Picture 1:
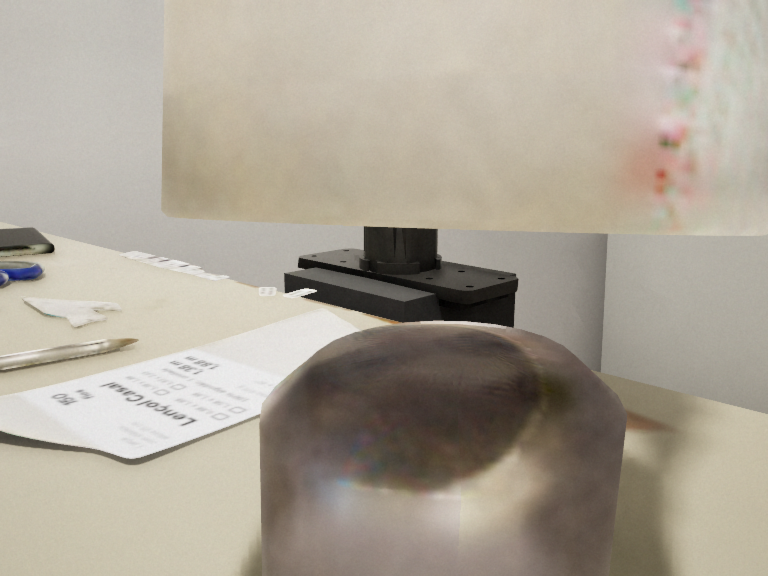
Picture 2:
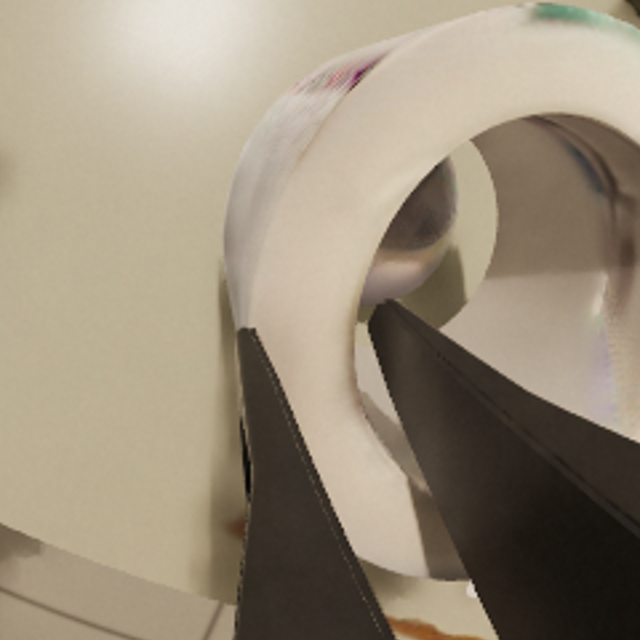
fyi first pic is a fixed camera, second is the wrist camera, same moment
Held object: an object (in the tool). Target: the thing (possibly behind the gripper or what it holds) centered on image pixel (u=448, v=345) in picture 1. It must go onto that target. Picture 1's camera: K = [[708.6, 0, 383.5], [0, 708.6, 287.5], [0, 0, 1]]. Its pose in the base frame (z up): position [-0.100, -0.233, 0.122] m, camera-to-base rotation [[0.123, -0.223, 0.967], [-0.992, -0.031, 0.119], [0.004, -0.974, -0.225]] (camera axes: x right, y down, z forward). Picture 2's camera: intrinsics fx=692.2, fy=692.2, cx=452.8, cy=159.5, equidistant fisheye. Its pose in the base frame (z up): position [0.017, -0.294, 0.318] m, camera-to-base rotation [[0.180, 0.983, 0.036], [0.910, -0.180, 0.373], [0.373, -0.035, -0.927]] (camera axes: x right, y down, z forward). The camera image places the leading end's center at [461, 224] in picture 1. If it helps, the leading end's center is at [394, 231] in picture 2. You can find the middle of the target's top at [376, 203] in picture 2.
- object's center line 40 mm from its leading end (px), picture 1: [470, 21]
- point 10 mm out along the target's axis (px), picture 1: [449, 296]
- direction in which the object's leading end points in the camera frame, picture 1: [-0.03, 0.99, 0.10]
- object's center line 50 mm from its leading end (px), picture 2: [453, 266]
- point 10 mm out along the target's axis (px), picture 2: [384, 203]
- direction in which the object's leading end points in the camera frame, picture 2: [-0.38, -0.09, 0.92]
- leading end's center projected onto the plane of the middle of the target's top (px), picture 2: [375, 227]
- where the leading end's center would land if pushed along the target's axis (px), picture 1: [458, 333]
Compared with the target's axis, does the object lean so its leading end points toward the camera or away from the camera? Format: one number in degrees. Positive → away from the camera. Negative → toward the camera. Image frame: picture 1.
-7.1
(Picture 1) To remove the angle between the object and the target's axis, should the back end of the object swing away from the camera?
no
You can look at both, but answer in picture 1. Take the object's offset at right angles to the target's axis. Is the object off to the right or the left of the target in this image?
The right
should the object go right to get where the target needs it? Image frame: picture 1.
no
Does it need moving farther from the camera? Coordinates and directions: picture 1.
No.
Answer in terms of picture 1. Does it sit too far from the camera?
Yes.
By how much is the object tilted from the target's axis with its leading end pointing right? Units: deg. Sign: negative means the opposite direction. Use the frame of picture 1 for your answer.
-0.8
